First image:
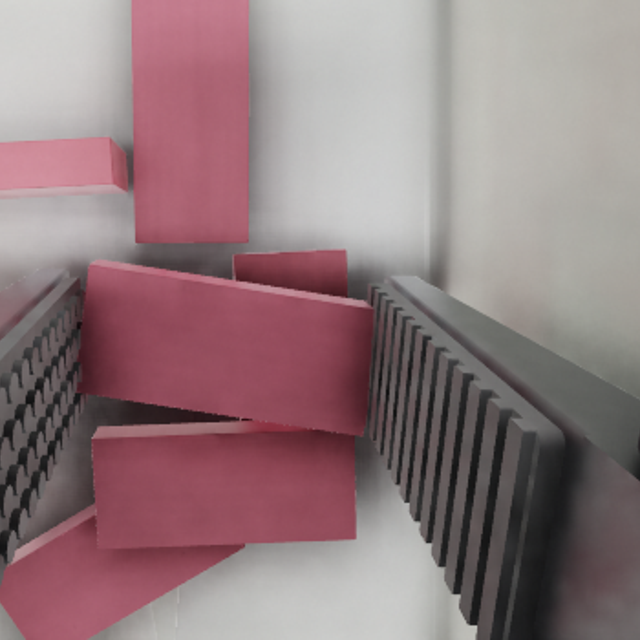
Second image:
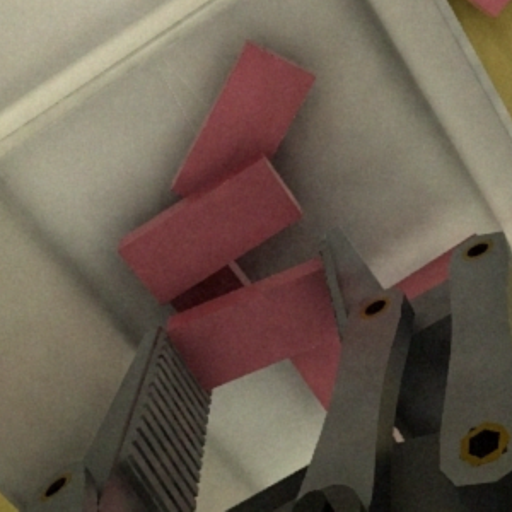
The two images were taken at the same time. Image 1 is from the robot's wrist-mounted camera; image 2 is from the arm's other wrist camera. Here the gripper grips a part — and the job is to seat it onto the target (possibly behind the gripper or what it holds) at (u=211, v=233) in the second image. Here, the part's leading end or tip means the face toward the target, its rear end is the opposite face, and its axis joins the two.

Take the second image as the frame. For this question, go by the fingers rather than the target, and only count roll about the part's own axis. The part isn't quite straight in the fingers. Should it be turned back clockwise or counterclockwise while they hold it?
It should be turned back counterclockwise, 8 degrees.

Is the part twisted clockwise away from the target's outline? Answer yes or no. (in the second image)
Yes

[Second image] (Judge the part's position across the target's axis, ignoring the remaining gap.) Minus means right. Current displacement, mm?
-12 mm

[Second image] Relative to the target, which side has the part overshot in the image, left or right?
Right

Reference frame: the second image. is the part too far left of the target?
no

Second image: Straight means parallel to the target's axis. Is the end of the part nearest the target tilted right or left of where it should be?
right

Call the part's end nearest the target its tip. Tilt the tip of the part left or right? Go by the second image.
Left

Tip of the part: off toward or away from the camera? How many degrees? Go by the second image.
Away, 4°

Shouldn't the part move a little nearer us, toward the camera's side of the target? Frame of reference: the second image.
Yes
